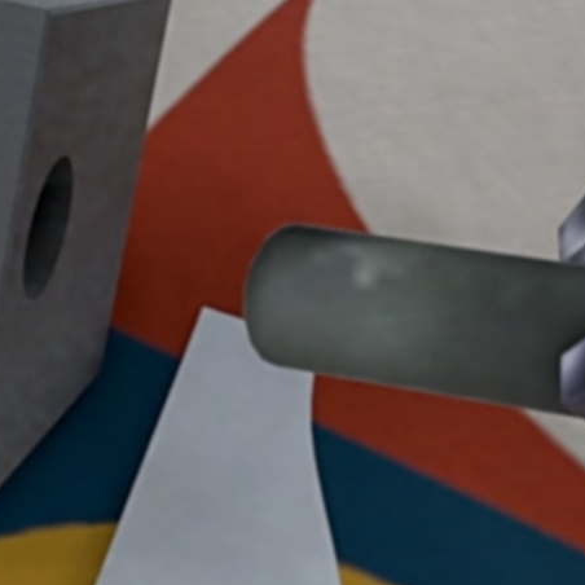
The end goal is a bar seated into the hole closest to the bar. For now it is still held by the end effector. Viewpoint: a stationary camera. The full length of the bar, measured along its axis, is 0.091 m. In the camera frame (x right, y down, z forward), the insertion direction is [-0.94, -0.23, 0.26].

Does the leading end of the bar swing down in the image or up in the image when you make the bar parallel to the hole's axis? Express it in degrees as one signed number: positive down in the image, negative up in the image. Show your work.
Leading end at (244, 288)
30 mm back along its center line: (527, 333)
If it were straight, that would be at (521, 359)
The difference has a component of 26.8 px up in the image
At about 9.47 px/mm, that's 26.8 / 9.47 = 2.8 mm
Its back end leans asin(2.8 / 30) = 5° that way, so its leading end points down in the image
Final answer: -5
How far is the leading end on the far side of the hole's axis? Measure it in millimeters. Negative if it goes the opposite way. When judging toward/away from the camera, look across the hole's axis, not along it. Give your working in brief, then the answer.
Leading end at (244, 288), hole at (48, 228)
Gap along the axis ≈ 22.9 mm
Pushed straight in, it lands at (51, 239)
Its miss has a component of 5.6 px away from the camera
Scale that way ≈ 2.17 px/mm
Offset = 5.6 / 2.17 = 2.6 mm
Final answer: 2.6
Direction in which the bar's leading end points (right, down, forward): [-0.95, -0.14, 0.26]
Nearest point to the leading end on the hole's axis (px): (244, 278)
